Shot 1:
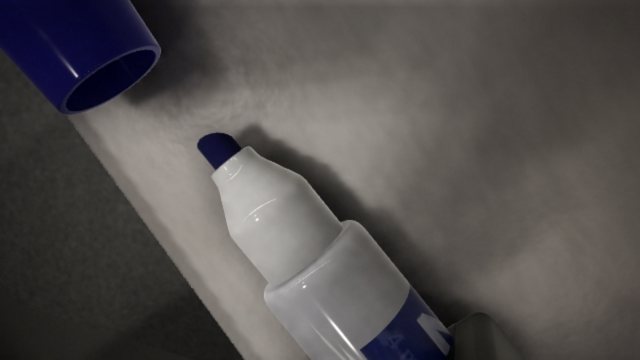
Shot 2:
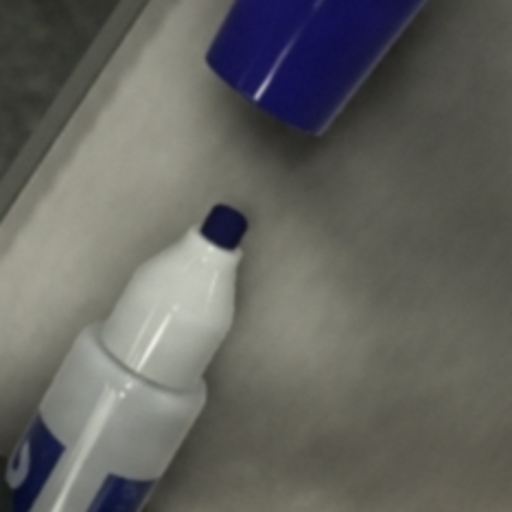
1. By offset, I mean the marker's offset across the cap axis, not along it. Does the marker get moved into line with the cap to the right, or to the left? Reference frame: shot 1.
left

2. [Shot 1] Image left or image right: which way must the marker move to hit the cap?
Image left

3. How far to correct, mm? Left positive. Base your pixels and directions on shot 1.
5.2 mm

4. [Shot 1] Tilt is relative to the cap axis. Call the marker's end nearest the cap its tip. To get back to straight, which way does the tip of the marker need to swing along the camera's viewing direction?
Toward the camera

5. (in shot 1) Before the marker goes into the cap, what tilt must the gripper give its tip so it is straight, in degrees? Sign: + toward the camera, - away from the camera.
+3°

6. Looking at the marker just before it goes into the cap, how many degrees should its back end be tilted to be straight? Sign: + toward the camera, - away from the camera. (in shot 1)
-3°

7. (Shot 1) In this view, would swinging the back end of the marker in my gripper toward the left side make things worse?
No

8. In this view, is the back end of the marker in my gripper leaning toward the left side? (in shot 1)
No
